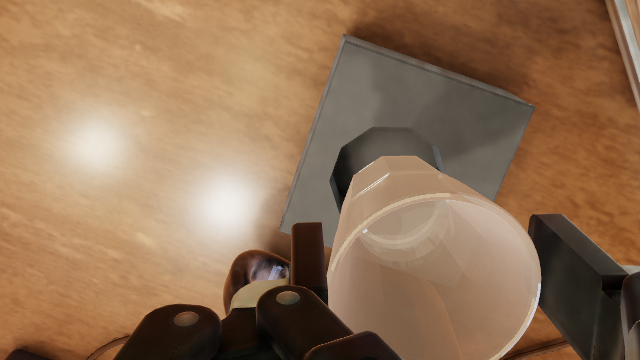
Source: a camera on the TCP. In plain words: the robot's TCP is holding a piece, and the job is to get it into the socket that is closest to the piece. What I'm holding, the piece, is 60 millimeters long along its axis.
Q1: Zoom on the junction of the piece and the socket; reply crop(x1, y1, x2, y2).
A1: crop(150, 20, 490, 360)
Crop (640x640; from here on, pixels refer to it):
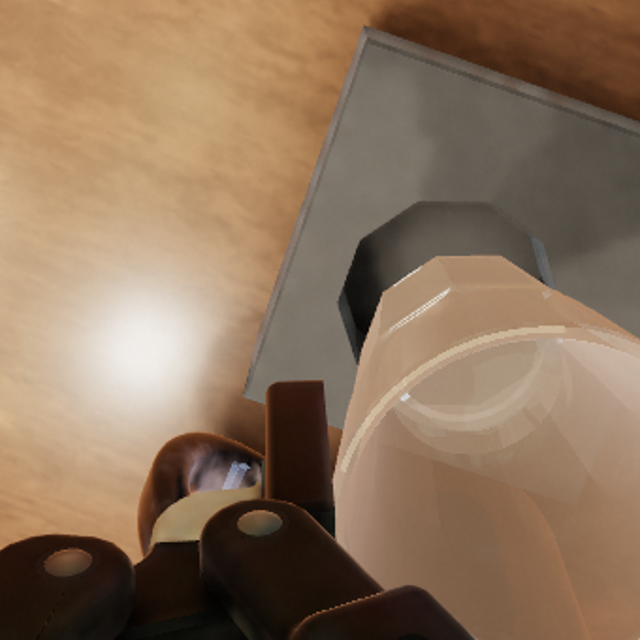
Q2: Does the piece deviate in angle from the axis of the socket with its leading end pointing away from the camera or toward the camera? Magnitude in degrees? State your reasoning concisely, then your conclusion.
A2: If it were straight, the piece would be seen about 19° from end-on
It's seen about 24° from end-on
Its tail end leans 24 - 19 = 5° away from the camera, so its leading end points toward the camera
Final answer: 5 degrees toward
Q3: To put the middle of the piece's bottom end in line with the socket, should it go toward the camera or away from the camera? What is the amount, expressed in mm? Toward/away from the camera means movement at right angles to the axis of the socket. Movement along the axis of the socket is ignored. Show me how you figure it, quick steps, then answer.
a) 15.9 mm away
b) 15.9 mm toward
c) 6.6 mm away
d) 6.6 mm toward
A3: Leading end at x=462, y=345, socket at x=448, y=305
Gap along the axis ≈ 47.9 mm
Pushed straight in, it lands at x=442, y=276
Its miss has a component of 29.5 px toward the camera
Scale that way ≈ 4.46 px/mm
Offset = 29.5 / 4.46 = 6.6 mm
Final answer: c
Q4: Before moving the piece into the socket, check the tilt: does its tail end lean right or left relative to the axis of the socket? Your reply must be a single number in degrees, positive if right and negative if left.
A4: 3
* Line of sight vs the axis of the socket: 17 degrees
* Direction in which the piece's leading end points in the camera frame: [-0.05, -0.34, 0.94]
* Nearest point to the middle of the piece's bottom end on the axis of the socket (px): x=470, y=380
